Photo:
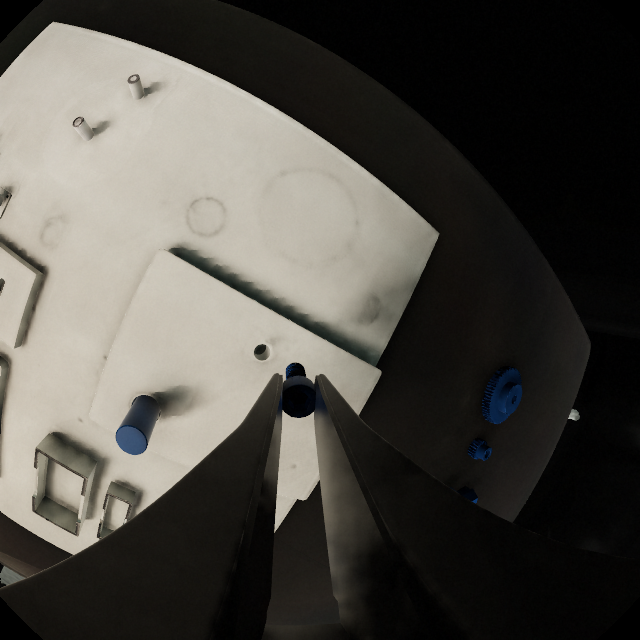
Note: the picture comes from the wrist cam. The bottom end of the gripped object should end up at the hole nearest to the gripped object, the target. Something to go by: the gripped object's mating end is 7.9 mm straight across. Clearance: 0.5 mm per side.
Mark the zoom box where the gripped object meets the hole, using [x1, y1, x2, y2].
[230, 320, 350, 440]
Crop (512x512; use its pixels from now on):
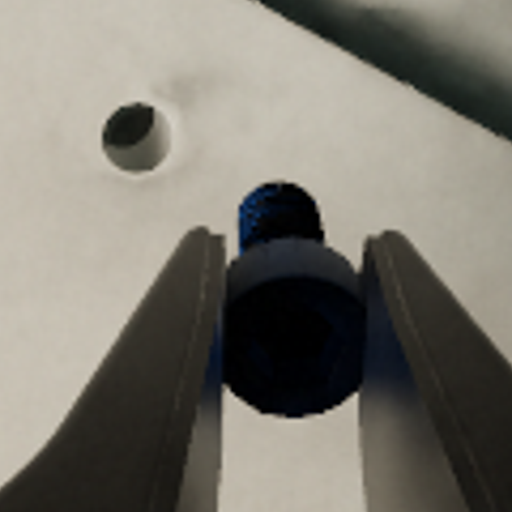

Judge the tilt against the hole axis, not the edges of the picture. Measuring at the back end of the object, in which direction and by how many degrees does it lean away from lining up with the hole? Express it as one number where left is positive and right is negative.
+13°

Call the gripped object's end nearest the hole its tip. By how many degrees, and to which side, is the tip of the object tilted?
13° to the right

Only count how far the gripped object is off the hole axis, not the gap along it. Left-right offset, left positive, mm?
-7.1 mm

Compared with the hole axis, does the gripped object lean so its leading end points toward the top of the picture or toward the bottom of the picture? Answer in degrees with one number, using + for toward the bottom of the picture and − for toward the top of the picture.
-4

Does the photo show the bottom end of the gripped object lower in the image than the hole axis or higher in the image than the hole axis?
higher

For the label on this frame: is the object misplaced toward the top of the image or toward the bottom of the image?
Top

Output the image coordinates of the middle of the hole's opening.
(137, 138)

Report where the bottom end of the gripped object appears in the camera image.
(278, 217)

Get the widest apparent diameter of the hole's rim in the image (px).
70 px

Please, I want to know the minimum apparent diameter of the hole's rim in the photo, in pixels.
68 px

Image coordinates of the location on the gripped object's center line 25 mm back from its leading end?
(293, 333)

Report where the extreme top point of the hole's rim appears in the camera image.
(136, 103)

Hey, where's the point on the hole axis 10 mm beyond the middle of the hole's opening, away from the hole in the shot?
(150, 157)

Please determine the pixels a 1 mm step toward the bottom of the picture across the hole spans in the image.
7.7

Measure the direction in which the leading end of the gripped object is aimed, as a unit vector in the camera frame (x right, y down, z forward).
[-0.13, -0.19, 0.97]

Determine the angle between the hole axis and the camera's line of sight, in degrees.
16°

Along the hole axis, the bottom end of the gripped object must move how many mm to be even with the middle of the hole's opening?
41.3 mm

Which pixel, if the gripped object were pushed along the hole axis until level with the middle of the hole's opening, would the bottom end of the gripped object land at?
(192, 125)

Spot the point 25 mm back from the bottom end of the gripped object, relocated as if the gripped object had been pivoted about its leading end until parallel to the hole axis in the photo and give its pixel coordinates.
(363, 306)
